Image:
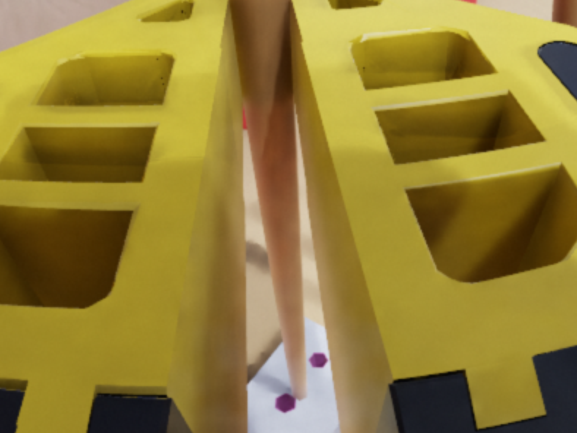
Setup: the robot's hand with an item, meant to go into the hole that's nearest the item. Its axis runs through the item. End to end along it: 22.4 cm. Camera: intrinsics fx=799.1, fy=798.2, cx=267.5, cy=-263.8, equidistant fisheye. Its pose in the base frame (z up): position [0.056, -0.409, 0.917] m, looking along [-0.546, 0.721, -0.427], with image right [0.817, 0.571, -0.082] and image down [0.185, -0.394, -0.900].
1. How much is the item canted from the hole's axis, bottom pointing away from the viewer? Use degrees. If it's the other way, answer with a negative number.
+5
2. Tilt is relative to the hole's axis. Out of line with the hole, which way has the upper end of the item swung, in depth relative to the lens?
Toward the lens
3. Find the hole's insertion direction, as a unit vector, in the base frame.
[0.00, 0.00, -1.00]
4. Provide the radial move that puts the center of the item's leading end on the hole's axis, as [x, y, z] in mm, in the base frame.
[-3.5, -3.4, 0.0]
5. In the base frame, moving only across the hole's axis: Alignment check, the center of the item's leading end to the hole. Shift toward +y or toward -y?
-y
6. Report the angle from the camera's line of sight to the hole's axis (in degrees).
17°
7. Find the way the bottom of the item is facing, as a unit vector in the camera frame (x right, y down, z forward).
[0.05, 0.86, 0.50]
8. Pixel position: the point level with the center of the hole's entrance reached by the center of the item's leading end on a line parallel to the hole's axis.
(301, 400)
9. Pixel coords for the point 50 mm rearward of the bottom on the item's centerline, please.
(295, 352)
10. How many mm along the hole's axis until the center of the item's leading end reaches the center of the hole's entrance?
7.5 mm
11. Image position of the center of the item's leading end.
(300, 393)
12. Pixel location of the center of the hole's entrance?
(285, 403)
